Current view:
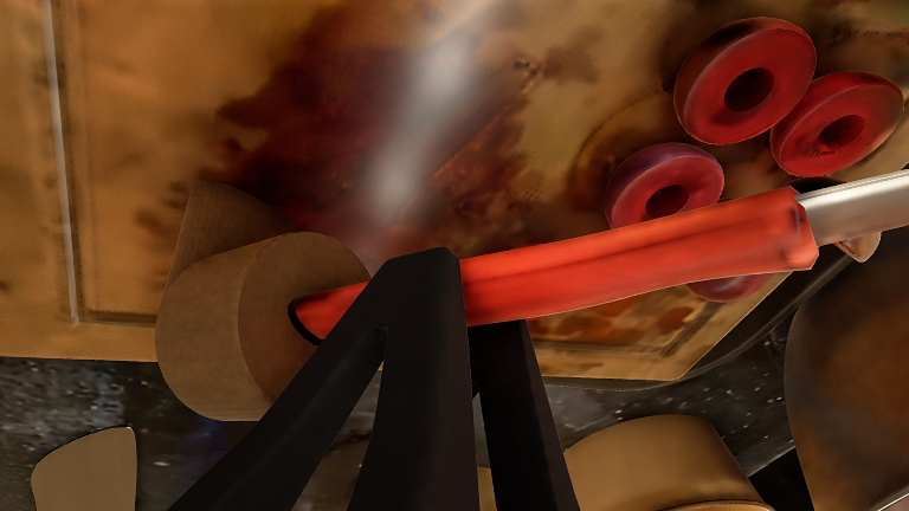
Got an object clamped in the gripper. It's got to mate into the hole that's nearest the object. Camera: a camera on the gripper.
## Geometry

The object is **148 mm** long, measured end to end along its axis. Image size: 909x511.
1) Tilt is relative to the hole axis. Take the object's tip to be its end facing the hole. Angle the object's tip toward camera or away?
toward
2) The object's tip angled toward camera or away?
away
